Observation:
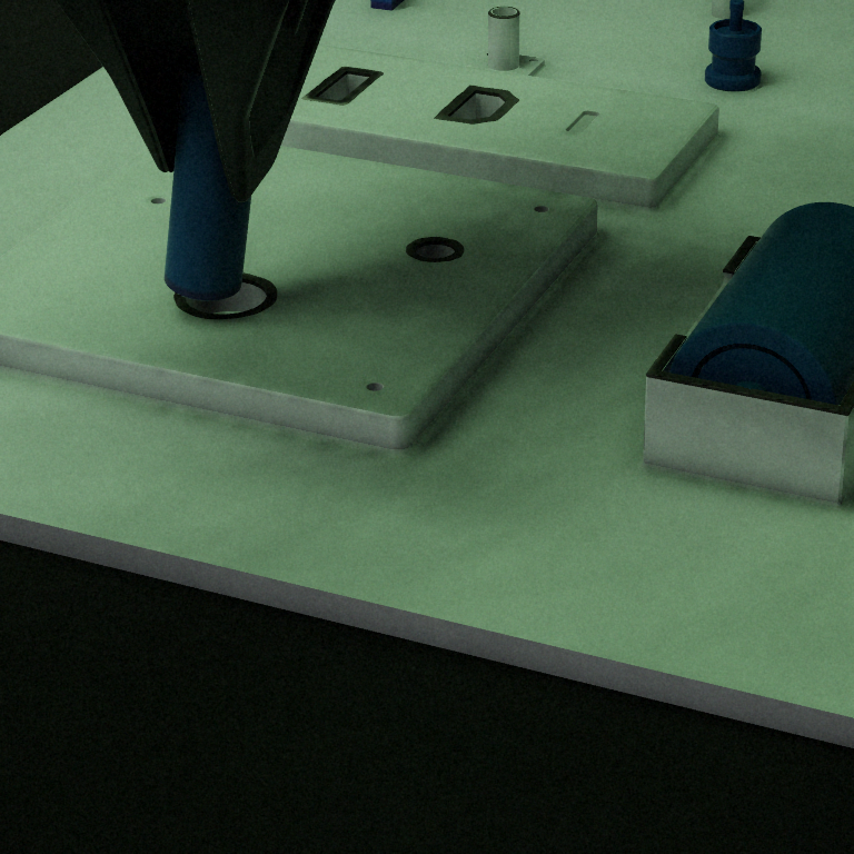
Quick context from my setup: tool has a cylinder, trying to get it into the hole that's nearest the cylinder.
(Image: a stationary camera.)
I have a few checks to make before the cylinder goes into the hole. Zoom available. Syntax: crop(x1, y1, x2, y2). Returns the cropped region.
crop(30, 20, 380, 370)
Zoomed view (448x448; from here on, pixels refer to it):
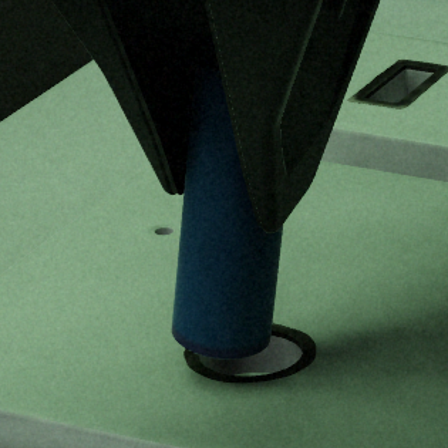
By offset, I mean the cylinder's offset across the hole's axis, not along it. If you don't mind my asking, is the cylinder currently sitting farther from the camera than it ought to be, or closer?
closer
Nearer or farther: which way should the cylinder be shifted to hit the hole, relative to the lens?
Farther
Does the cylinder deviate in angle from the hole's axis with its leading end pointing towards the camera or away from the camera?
Away
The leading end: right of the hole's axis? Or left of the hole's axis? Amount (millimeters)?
Left, 4.7 mm
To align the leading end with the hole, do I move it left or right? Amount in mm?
Right, 4.7 mm
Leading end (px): (220, 336)
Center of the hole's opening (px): (250, 352)
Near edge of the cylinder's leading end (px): (221, 361)
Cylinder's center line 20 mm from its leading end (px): (232, 226)
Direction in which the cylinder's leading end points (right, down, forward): [-0.14, 0.83, 0.54]
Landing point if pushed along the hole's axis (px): (223, 371)
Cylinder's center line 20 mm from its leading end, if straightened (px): (213, 222)
